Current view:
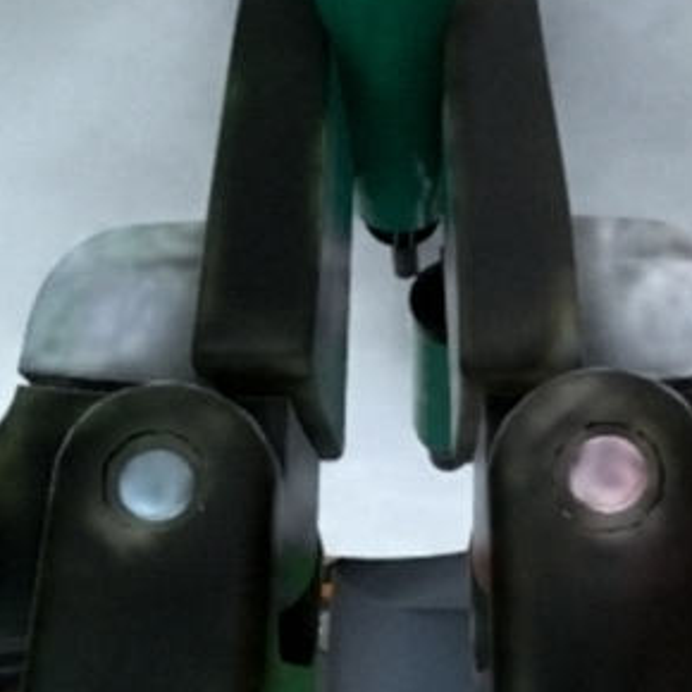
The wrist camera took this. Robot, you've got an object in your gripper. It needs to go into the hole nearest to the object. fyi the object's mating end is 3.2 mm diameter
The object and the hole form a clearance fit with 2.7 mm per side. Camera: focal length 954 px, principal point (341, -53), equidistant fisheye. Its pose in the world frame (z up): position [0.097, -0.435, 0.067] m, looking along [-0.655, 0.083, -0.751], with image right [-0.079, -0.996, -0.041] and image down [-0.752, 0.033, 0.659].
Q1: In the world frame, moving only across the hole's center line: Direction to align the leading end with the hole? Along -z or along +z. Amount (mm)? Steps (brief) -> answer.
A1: Move right ≈ 5.9 mm, along [0.00, -1.00, 0.01]
Move to the far side ≈ -2.8 mm, along [-0.04, -0.01, -1.00]
z: 5.9 × 0.01 + -2.8 × -1.0 = 2.9 mm
Answer: +z, 2.9 mm
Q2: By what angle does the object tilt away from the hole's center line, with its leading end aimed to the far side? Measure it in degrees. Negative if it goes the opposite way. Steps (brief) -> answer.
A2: Leading end at (405, 267)
30 mm back along its center line: (397, 146)
If it were straight, that would be at (397, 101)
The difference has a component of 41.3 px to the near side
At about 8.13 px/mm, that's 41.3 / 8.13 = 5.1 mm
Its back end leans asin(5.1 / 30) = 10° that way, so its leading end points to the far side
Answer: +10
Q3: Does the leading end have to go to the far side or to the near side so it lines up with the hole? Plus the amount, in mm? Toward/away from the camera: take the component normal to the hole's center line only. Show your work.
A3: Leading end at (405, 267), hole at (455, 297)
Gap along the axis ≈ 2.6 mm
Pushed straight in, it lands at (406, 278)
Its miss has a component of 19.5 px to the far side
Scale that way ≈ 7.06 px/mm
Offset = 19.5 / 7.06 = 2.8 mm
Answer: near side, 2.8 mm
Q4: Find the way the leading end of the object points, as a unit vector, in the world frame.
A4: [-0.99, 0.00, -0.13]
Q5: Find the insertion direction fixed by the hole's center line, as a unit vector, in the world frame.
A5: [-1.00, 0.00, 0.04]
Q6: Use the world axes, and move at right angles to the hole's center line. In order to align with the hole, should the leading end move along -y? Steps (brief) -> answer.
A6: Move right ≈ 5.9 mm, along [0.00, -1.00, 0.01]
Move to the far side ≈ -2.8 mm, along [-0.04, -0.01, -1.00]
y: 5.9 × -1.0 + -2.8 × -0.01 = -5.9 mm
Answer: yes
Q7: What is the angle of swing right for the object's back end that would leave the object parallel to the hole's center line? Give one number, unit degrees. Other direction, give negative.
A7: 0
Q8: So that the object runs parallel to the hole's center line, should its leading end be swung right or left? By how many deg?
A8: 0°
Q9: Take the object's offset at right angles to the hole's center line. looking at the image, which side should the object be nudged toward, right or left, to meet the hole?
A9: right
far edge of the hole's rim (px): (455, 266)
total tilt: 10°
